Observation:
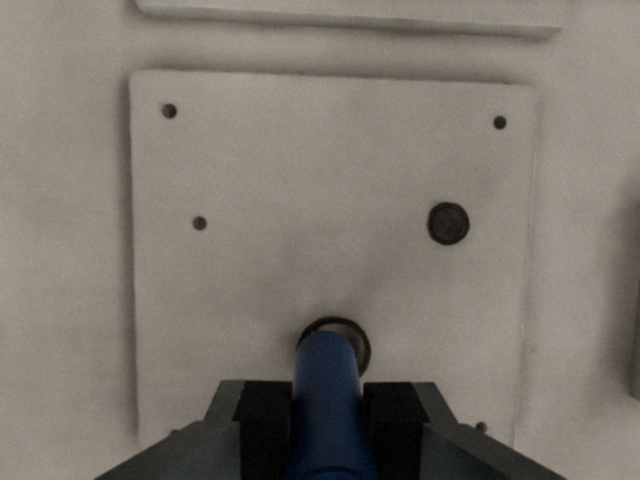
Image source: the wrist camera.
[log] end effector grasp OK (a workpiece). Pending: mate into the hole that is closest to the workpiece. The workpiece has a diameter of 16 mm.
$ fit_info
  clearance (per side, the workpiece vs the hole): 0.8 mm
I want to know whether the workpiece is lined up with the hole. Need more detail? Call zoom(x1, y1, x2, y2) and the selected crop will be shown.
zoom(220, 240, 460, 480)
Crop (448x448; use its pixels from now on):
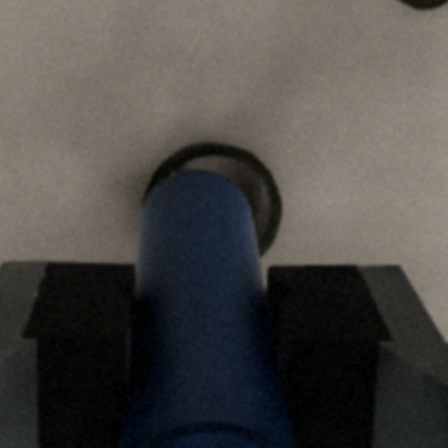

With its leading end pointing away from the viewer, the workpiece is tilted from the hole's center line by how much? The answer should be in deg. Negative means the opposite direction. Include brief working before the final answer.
If it were straight, the workpiece would be seen about 22° from end-on
It's seen about 28° from end-on
Its tail end leans 28 - 22 = 6° away from the viewer, so its leading end points toward the viewer
=> -6

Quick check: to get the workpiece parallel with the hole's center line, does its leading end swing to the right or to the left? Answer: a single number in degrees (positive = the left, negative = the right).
+5

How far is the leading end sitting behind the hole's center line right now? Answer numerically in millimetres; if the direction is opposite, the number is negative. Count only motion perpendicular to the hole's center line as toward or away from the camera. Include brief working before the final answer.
Leading end at [196, 219], hole at [212, 212]
Gap along the axis ≈ 6.9 mm
Pushed straight in, it lands at [191, 201]
Its miss has a component of 15.7 px toward the viewer
Scale that way ≈ 6.28 px/mm
Offset = 15.7 / 6.28 = 2.5 mm
=> -2.5

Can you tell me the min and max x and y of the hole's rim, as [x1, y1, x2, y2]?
[155, 156, 269, 268]

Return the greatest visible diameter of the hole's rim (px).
117 px

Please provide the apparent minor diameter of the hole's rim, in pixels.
111 px

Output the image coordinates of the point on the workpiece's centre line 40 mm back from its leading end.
[206, 427]

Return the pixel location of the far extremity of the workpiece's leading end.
[209, 267]

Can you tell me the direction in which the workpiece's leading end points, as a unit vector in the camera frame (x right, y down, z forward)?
[-0.01, -0.22, 0.98]

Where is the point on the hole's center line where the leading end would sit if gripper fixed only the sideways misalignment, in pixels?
[217, 229]

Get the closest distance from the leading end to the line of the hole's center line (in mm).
3.6 mm

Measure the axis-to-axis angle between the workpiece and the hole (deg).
8 degrees
